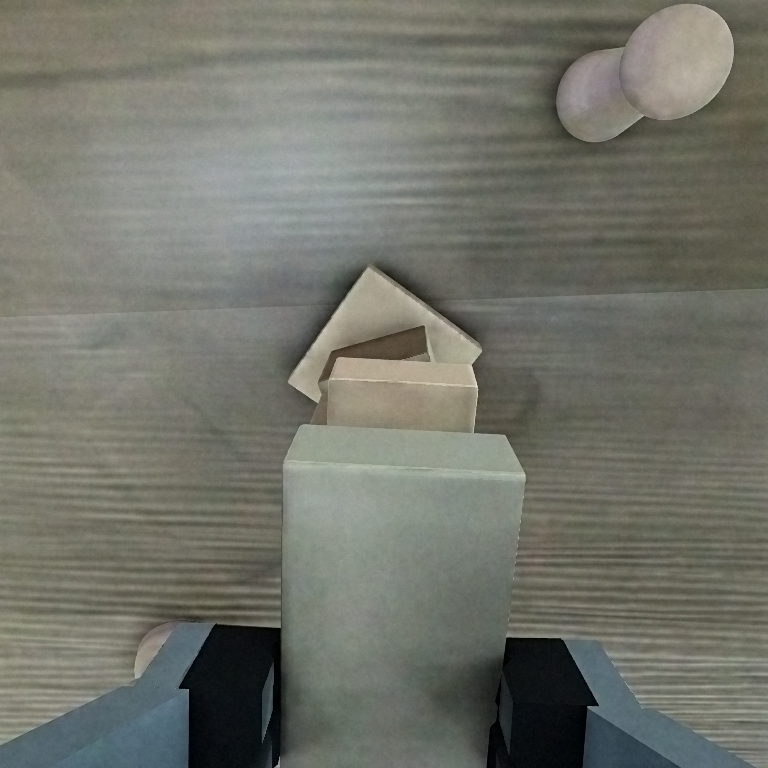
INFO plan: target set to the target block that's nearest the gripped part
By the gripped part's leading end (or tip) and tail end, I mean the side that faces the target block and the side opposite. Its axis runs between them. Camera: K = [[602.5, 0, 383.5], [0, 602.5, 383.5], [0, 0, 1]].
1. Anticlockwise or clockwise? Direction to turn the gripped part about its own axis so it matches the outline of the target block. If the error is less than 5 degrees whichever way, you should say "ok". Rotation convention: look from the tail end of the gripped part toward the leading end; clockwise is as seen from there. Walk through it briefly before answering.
Across its leading end, its midline runs from [296, 611] to [484, 620]
Matched to the target block, that would run from [296, 610] to [484, 620]
So it's rolled about 0°
Final answer: ok
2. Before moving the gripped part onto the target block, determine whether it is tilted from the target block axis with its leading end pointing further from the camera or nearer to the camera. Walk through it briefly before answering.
If it were straight, the gripped part would be seen about 40° from end-on
It's seen about 36° from end-on
Its tail end leans 40 - 36 = 4° nearer to the camera, so its leading end points further from the camera
Final answer: Further
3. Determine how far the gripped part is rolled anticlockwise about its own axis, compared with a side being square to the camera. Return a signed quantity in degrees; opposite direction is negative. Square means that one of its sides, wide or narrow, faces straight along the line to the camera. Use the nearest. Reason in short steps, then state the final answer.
Across its leading end, its midline runs from [296, 611] to [484, 620]
Square to the camera, that would run from [296, 615] to [484, 616]
So it's rolled about 3° clockwise
Final answer: -3
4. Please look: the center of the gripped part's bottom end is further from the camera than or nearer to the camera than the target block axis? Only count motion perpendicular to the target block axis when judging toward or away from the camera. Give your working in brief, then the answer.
Leading end at [390, 615], target block at [393, 524]
Gap along the axis ≈ 31.7 mm
Pushed straight on, it lands at [394, 507]
Its miss has a component of 17.2 px nearer to the camera
Scale that way ≈ 4.29 px/mm
Offset = 17.2 / 4.29 = 4.0 mm
Final answer: Nearer
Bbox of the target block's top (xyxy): [320, 376, 481, 650]
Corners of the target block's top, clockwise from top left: [325, 376], [481, 385], [452, 650], [320, 641]
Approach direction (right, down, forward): [0.04, -0.33, 0.94]
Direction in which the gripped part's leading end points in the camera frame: [0.01, -0.26, 0.96]
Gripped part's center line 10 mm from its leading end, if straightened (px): [388, 666]
